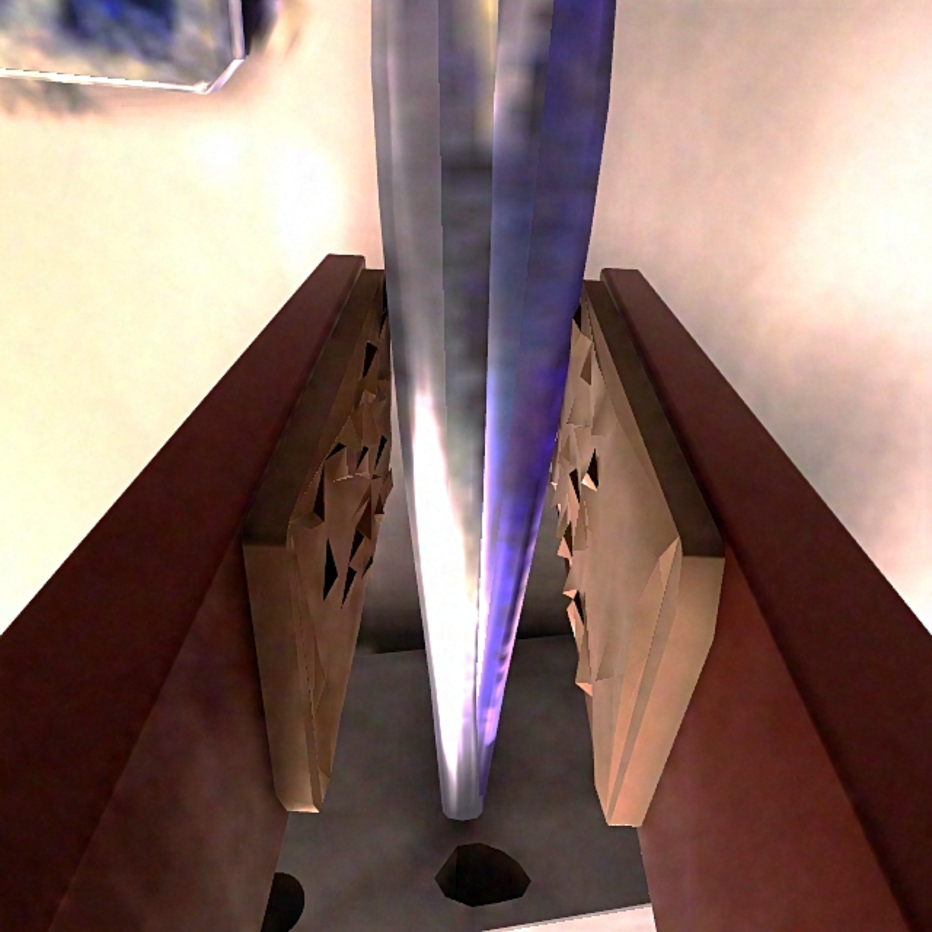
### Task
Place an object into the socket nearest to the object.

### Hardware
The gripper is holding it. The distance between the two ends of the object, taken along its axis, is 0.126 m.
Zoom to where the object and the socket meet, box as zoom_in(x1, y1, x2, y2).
zoom_in(330, 662, 600, 932)
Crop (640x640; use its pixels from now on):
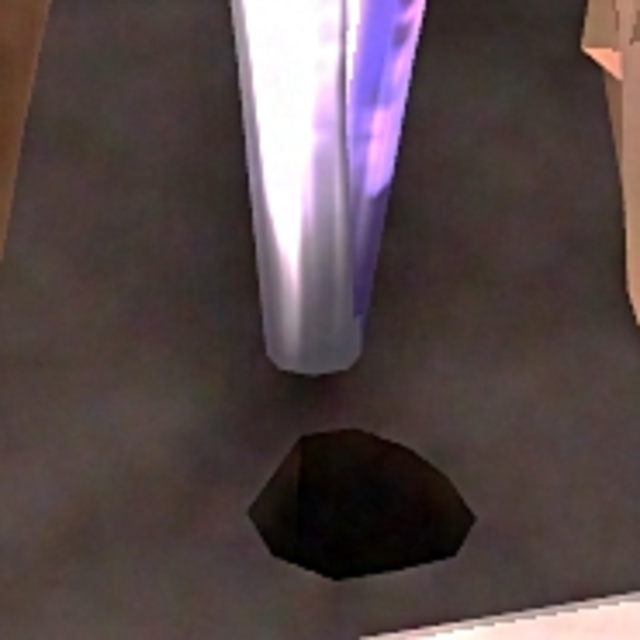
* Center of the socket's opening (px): (358, 499)
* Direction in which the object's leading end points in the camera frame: [-0.02, 0.84, 0.54]
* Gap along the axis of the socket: 1.8 mm
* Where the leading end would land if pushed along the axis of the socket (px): (312, 368)
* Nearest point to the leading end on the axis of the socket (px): (360, 482)

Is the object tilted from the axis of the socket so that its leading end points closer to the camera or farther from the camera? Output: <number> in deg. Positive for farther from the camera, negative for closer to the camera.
1

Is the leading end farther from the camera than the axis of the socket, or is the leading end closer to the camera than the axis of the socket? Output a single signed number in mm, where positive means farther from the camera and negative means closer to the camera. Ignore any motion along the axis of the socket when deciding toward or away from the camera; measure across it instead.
7.9
